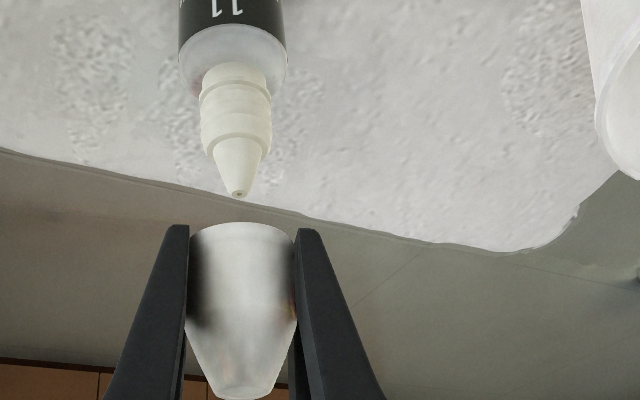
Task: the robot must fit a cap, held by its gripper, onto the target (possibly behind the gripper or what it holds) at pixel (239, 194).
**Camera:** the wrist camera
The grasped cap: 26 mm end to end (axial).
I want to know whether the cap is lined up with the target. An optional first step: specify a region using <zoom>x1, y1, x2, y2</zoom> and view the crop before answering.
<zoom>70, 110, 360, 400</zoom>
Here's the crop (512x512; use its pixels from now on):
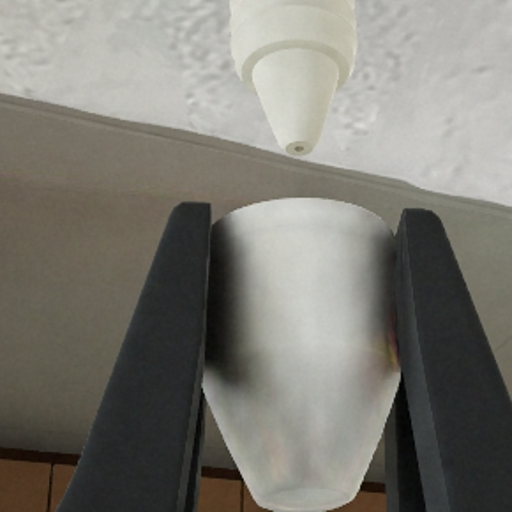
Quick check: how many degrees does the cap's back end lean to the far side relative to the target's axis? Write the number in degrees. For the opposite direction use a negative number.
1
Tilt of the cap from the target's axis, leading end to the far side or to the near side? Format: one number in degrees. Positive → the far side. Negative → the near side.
-1
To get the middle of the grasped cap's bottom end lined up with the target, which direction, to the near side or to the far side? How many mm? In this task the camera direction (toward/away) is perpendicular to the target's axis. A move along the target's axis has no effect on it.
2.4 mm to the near side
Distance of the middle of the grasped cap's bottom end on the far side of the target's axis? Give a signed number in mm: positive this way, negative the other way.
2.4
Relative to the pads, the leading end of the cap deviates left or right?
Left
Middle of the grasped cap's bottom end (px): (298, 244)
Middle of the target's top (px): (298, 148)
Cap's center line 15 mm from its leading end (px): (302, 387)
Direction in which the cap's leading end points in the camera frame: [-0.08, -0.85, 0.52]
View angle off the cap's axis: 62 degrees
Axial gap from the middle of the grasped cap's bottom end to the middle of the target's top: 9.8 mm
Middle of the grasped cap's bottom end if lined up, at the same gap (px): (299, 233)
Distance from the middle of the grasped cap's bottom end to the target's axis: 2.4 mm
